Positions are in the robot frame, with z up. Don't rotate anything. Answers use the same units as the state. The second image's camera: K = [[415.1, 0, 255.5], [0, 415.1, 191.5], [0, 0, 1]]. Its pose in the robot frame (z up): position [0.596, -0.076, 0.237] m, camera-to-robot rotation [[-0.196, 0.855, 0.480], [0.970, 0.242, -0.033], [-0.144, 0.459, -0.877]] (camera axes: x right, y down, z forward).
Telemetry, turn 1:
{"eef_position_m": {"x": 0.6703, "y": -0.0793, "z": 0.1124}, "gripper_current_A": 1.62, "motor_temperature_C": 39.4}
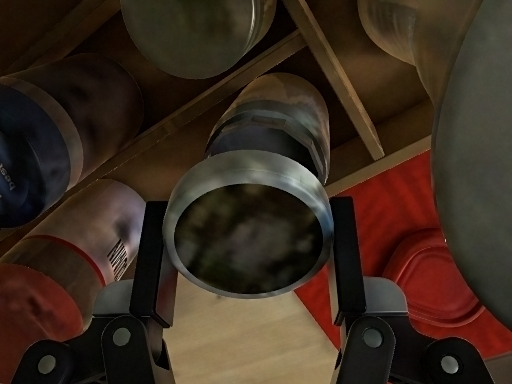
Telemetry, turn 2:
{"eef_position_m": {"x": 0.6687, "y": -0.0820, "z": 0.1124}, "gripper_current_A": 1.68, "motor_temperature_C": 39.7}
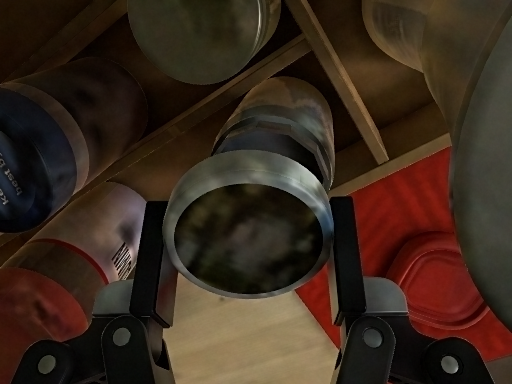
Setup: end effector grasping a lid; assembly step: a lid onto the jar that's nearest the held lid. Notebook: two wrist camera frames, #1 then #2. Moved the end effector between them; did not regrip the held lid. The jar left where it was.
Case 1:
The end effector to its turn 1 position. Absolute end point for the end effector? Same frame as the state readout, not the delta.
{"x": 0.6703, "y": -0.0793, "z": 0.1124}
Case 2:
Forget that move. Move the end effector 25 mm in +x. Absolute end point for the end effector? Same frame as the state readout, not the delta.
{"x": 0.6937, "y": -0.0820, "z": 0.1124}
